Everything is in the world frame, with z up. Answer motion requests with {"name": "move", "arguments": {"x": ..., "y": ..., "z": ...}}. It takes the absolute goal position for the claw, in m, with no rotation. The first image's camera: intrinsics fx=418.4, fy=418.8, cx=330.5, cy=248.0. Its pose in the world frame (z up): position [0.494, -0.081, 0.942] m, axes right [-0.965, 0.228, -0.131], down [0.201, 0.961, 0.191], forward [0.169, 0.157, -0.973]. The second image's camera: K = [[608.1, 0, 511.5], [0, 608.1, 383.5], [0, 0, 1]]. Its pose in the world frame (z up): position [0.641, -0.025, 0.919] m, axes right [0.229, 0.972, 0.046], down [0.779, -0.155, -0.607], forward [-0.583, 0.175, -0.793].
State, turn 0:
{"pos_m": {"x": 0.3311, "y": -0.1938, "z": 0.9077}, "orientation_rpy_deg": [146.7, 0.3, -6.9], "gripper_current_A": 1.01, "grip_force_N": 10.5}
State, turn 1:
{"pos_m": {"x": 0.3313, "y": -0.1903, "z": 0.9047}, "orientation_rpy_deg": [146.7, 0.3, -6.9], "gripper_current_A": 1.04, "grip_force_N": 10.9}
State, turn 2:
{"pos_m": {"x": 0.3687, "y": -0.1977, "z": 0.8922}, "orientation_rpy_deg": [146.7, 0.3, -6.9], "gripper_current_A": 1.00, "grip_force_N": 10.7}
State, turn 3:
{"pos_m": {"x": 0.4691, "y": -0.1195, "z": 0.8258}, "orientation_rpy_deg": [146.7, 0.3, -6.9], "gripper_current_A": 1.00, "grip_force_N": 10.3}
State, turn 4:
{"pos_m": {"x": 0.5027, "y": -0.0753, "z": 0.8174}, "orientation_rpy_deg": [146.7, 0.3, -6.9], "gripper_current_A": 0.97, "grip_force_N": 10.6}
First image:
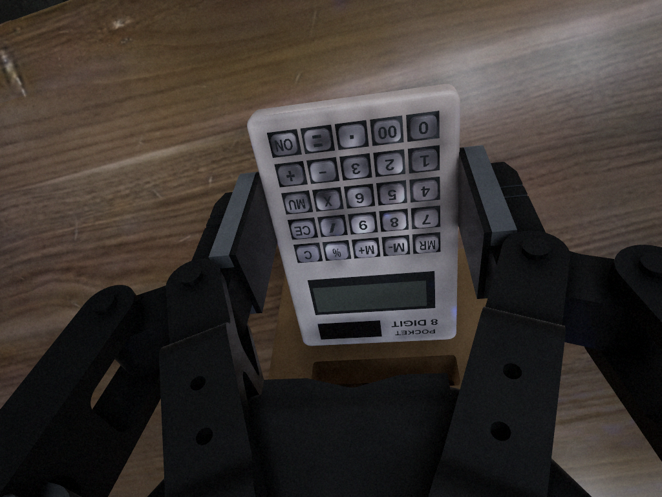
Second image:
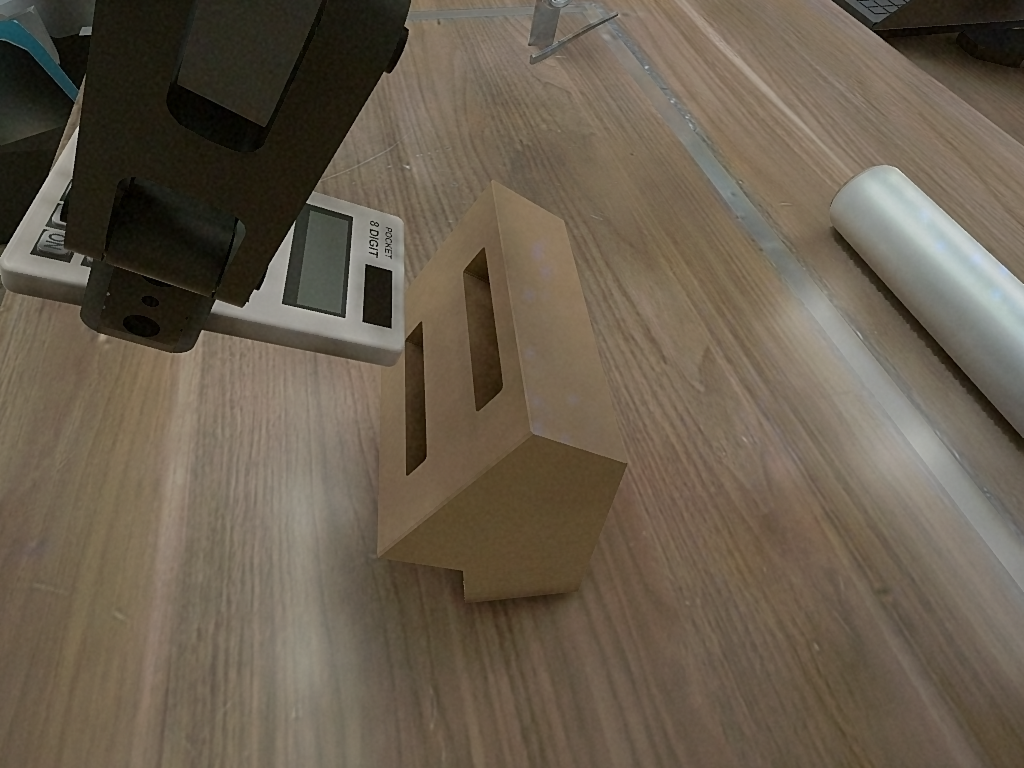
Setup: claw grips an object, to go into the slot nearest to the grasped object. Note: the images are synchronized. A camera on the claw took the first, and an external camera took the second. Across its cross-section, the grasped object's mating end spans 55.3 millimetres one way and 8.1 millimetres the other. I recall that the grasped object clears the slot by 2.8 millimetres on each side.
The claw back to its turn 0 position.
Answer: {"name": "move", "arguments": {"x": 0.3311, "y": -0.1938, "z": 0.9077}}

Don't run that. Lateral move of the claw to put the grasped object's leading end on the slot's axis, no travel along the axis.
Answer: {"name": "move", "arguments": {"x": 0.5030, "y": -0.0755, "z": 0.8171}}

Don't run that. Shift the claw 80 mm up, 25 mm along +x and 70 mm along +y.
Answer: {"name": "move", "arguments": {"x": 0.5277, "y": -0.0053, "z": 0.8974}}
